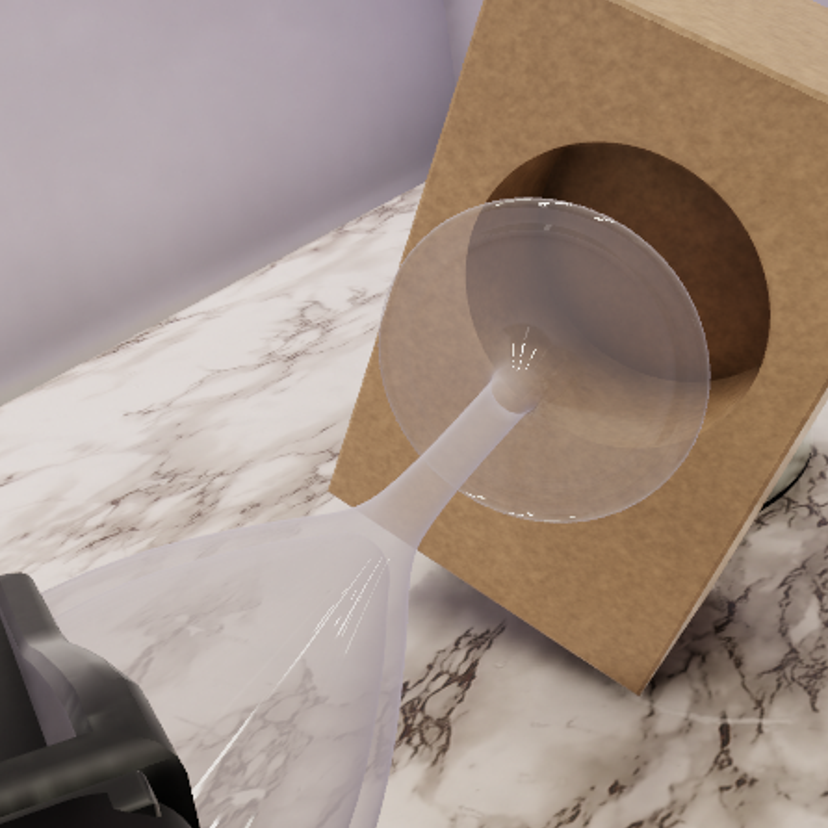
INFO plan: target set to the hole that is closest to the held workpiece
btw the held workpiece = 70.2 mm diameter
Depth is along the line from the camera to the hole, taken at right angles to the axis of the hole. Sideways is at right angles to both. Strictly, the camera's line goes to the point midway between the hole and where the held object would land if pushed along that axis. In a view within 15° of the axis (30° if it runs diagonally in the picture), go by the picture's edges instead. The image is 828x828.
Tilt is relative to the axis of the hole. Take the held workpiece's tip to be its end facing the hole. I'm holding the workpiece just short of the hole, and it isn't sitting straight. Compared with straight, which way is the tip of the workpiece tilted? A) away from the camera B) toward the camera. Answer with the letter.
A
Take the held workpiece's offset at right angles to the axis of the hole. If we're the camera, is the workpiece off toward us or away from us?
away from us
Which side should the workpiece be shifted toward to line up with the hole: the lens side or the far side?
the lens side
